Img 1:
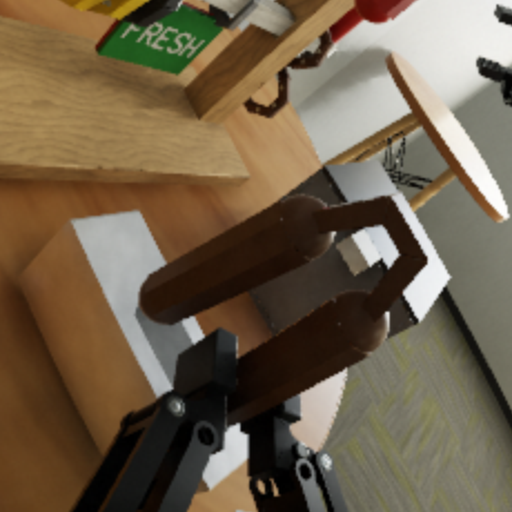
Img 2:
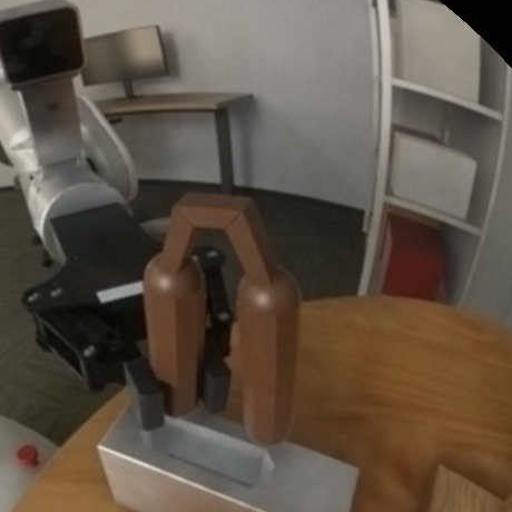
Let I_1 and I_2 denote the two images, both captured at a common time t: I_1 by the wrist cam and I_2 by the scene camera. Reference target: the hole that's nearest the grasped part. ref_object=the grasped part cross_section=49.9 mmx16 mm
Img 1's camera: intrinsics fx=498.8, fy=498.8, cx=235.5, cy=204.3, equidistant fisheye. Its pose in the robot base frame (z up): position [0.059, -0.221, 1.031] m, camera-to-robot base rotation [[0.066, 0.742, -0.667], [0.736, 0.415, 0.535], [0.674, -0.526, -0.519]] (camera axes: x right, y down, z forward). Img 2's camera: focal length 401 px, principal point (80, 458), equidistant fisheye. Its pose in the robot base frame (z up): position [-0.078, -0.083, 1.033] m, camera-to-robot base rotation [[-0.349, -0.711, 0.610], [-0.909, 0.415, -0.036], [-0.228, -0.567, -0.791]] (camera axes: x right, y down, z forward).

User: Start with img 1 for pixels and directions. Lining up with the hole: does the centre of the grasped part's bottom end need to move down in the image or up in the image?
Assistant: down

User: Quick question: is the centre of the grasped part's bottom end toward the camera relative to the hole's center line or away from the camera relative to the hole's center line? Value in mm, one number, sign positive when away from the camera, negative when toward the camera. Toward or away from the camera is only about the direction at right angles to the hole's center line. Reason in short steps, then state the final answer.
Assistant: Img 1: leading end at (175, 358), hole at (183, 365)
Img 2: leading end at (221, 423), hole at (205, 448)
Let g be the gap along the axis, d the offset away from img 1's camera, and s the offset downward in img 1
s ≈ -3.1 mm
In img 1 it looks -1.0 mm out along the axis: 0.69 g + 0.72 d + 0.01 s = -1.0
In img 2 it looks 9.0 mm out along the axis: 0.59 g - 0.76 d + 0.28 s = 9.0
Solving: g = 6.7 mm, d = -7.8 mm
Answer: -7.8

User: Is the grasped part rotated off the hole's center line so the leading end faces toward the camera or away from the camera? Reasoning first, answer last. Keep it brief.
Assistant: If it were straight, the grasped part would be seen about 43° from end-on
It's seen about 45° from end-on
Its tail end leans 45 - 43 = 2° away from the camera, so its leading end points toward the camera
Answer: toward

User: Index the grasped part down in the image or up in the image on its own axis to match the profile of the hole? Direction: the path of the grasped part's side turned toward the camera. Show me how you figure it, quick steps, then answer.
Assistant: Across its leading end, its midline runs from (142, 295) to (210, 420)
Matched to the hole, that would run from (143, 294) to (209, 421)
So it's rolled about 2° down in the image
Answer: up

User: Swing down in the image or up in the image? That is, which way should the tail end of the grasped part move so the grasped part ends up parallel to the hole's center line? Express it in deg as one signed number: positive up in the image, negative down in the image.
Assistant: 1

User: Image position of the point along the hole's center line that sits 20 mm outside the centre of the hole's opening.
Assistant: (225, 343)

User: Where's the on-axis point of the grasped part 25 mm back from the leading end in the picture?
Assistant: (234, 327)

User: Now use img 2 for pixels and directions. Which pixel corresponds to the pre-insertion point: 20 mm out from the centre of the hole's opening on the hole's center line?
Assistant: (206, 411)

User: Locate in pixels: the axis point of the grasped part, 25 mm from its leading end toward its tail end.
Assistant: (222, 374)

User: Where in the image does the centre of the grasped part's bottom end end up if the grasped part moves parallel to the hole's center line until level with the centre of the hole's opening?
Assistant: (220, 435)

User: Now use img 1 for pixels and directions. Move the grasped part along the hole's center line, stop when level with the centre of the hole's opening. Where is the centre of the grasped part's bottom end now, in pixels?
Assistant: (162, 365)
